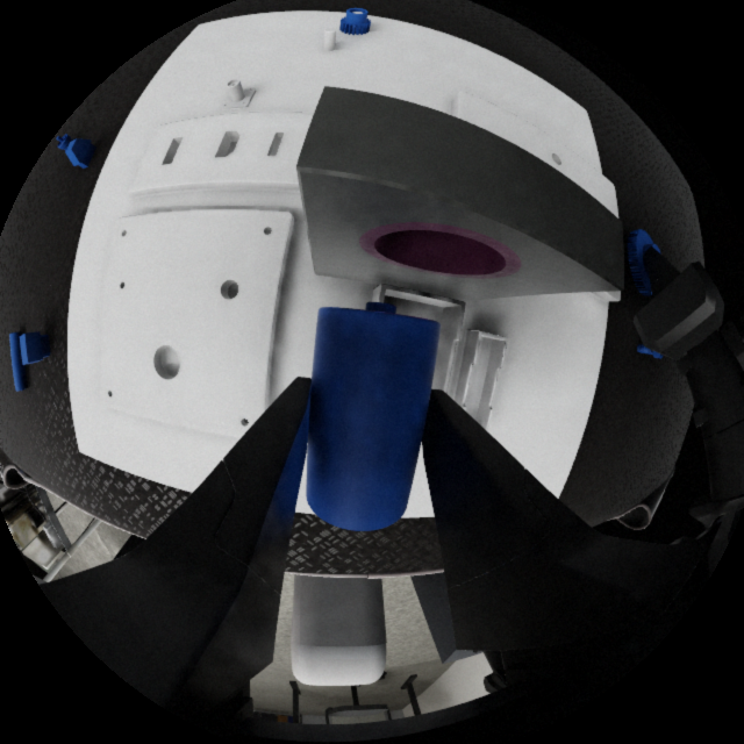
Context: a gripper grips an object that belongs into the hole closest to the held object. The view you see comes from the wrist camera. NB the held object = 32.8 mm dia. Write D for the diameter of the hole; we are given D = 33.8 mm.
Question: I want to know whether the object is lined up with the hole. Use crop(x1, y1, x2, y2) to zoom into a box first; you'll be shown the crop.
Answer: crop(200, 180, 570, 550)
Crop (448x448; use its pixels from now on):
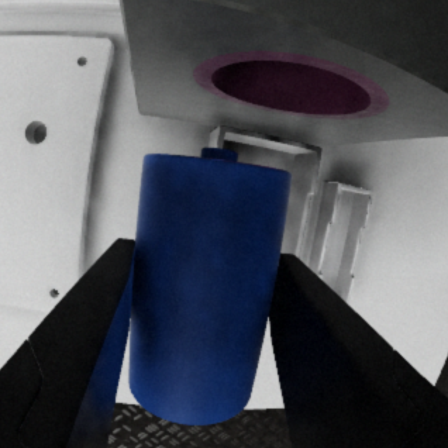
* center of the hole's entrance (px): (290, 92)
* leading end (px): (220, 149)
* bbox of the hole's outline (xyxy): [211, 60, 370, 114]
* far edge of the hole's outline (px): (281, 110)
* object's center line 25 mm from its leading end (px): (206, 259)
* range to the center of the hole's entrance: 7.2 cm
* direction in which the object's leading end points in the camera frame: [0.12, -0.98, -0.18]
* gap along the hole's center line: 14.3 mm
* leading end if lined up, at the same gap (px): (281, 157)
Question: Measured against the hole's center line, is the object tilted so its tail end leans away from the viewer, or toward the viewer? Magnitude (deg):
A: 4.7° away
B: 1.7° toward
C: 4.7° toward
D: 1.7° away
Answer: D
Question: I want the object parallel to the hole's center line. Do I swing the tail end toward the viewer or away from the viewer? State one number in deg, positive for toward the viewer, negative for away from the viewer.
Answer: 1.7
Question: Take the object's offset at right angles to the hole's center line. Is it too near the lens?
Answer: No
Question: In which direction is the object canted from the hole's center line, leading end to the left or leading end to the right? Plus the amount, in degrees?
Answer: left, 1.4°
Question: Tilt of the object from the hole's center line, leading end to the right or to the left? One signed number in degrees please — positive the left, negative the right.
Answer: 1.4
